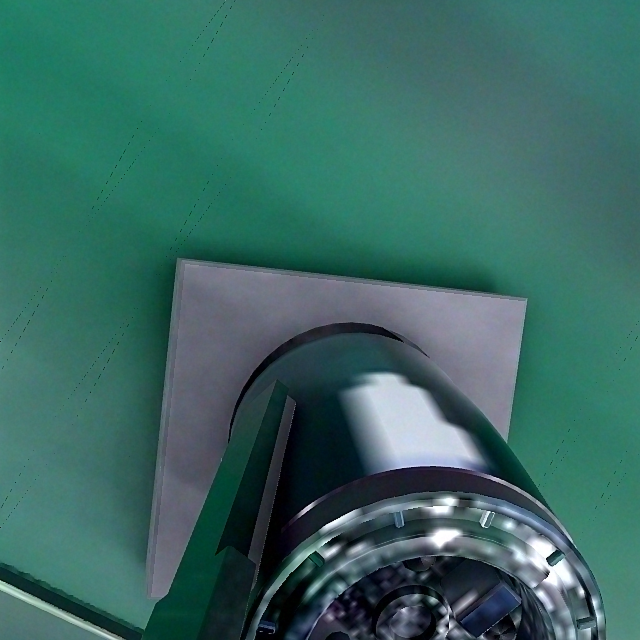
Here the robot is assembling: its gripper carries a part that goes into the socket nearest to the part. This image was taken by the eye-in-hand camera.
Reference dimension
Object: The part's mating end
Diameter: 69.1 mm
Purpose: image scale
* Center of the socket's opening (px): (346, 439)
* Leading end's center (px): (350, 446)
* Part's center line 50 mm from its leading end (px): (382, 540)
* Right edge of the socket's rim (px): (456, 432)
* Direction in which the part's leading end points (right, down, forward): [-0.11, -0.26, 0.96]
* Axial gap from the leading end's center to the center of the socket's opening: 6.5 mm
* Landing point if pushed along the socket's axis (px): (344, 440)
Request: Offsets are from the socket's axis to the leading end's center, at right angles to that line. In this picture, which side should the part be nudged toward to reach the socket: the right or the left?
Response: It should be nudged toward the right.
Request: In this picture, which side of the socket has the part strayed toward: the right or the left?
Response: It has strayed toward the left.
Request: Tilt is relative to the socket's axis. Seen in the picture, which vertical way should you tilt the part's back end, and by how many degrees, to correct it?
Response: Up, 9°
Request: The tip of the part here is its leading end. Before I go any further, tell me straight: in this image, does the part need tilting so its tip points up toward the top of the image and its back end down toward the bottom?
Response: No
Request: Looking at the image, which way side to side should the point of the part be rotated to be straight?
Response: Left
